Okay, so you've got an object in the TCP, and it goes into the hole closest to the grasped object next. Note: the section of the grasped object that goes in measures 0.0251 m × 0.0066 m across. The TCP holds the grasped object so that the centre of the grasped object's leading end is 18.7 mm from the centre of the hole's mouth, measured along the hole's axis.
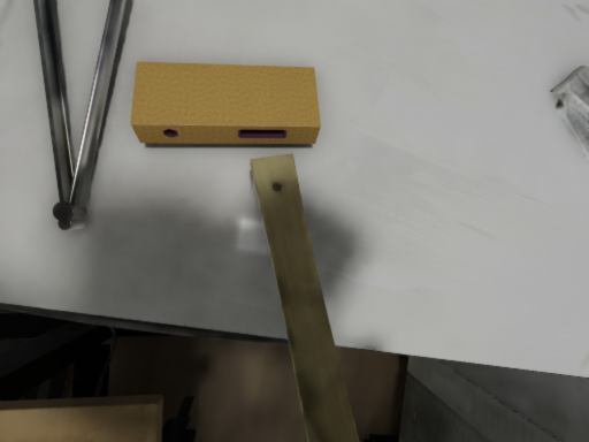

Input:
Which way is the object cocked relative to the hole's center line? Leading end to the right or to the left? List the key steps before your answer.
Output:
Leading end at (271, 158)
50 mm back along its center line: (289, 238)
If it were straight, that would be at (275, 241)
The difference has a component of 13.6 px to the right
At about 1.92 px/mm, that's 13.6 / 1.92 = 7.1 mm
Its rear end leans asin(7.1 / 50) = 8° that way, so its leading end points to the left
Final answer: left
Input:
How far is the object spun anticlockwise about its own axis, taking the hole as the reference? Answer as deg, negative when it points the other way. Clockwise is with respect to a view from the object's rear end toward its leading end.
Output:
-1
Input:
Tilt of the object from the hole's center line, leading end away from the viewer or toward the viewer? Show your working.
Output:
If it were straight, the object would be seen about 60° from end-on
It's seen about 57° from end-on
Its rear end leans 60 - 57 = 3° toward the viewer, so its leading end points away from the viewer
Final answer: away
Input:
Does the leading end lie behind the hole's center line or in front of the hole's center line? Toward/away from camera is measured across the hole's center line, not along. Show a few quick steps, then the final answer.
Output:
Leading end at (271, 158), hole at (262, 133)
Gap along the axis ≈ 18.7 mm
Pushed straight in, it lands at (270, 130)
Its miss has a component of 3.5 px toward the viewer
Scale that way ≈ 0.97 px/mm
Offset = 3.5 / 0.97 = 3.6 mm
Final answer: in front
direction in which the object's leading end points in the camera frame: [-0.21, -0.90, 0.39]
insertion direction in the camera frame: [-0.07, -0.94, 0.34]
